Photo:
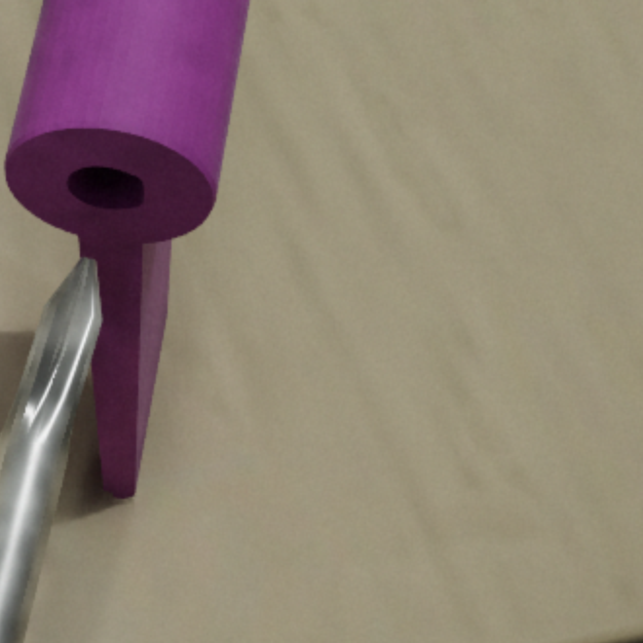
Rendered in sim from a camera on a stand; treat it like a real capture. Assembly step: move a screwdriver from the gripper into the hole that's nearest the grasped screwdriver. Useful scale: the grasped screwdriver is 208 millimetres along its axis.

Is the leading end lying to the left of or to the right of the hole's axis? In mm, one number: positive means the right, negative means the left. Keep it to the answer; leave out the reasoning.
0

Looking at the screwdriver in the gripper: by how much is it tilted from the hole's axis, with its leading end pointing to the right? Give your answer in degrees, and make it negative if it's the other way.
2

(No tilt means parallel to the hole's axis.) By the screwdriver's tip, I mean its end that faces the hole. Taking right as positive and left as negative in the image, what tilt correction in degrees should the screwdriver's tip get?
-2°

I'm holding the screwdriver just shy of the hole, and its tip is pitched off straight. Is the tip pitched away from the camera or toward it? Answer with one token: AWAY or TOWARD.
TOWARD

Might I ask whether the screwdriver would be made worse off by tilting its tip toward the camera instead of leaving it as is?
Yes

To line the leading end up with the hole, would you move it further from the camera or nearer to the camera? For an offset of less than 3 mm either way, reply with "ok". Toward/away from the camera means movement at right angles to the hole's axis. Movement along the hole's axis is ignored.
ok
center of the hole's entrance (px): [107, 188]
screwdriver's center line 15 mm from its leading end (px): [42, 438]
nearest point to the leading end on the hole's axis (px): [92, 261]
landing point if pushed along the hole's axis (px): [102, 187]
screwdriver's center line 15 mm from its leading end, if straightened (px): [53, 427]
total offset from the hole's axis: 0 mm
